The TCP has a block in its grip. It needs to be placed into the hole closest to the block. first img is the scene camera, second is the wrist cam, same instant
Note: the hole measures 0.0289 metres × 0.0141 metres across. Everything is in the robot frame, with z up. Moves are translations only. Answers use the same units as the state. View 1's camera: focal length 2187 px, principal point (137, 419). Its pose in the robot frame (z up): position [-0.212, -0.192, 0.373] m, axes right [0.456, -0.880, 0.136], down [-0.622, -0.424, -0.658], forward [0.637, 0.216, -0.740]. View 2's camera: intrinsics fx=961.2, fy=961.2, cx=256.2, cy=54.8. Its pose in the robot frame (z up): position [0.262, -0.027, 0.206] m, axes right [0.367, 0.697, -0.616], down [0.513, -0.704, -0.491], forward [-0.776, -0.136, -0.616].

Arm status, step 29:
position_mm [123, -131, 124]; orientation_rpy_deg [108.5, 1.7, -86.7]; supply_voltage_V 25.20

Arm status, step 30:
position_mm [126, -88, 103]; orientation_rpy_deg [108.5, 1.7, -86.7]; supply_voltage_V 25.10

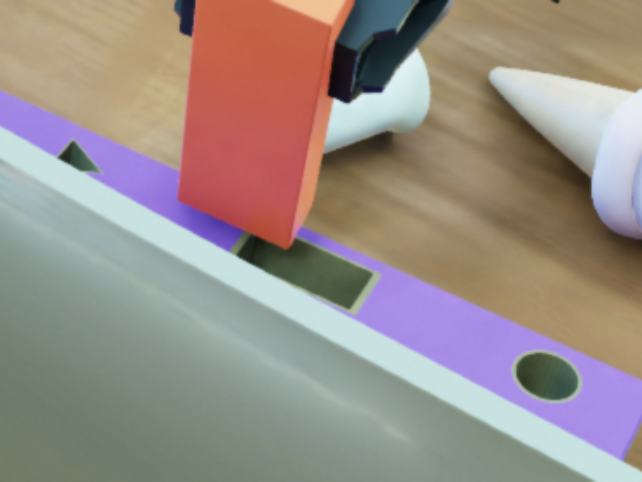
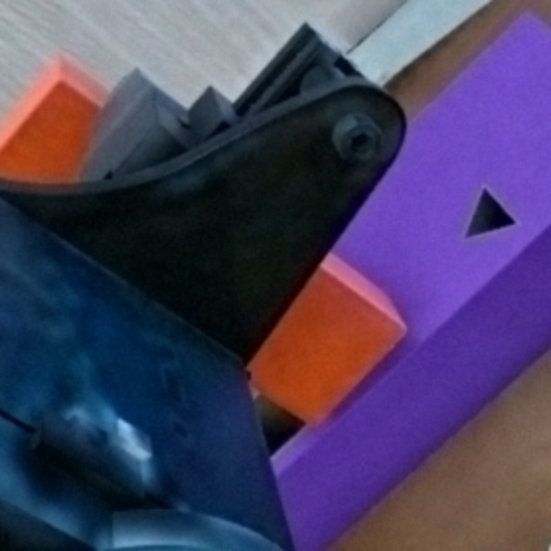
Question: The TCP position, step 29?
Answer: [123, -131, 124]
